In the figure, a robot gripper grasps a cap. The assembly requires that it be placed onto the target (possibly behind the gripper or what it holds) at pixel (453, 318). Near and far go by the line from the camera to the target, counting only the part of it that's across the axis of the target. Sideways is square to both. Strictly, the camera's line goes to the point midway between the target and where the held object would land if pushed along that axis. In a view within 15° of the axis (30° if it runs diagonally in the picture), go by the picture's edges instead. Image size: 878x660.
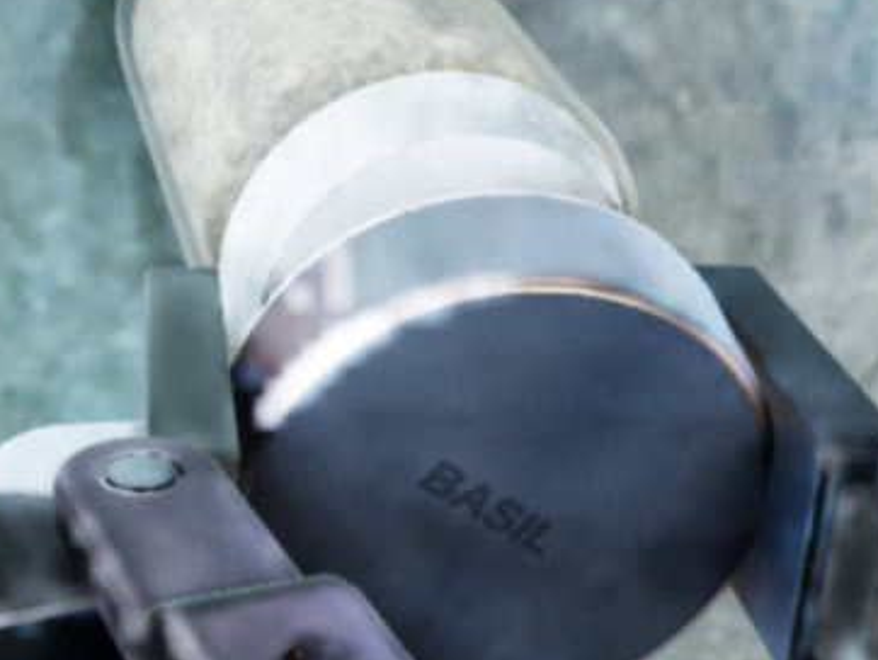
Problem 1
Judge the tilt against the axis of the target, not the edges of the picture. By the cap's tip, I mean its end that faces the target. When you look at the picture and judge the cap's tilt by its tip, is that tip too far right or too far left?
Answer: The tip is too far right.
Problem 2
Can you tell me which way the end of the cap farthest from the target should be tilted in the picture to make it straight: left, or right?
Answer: Right
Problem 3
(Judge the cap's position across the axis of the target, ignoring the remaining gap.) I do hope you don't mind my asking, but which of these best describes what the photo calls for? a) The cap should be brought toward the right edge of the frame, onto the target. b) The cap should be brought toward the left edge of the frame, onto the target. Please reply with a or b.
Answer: a
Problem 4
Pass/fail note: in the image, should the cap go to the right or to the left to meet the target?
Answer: To the right
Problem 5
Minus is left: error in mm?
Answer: -2.3 mm
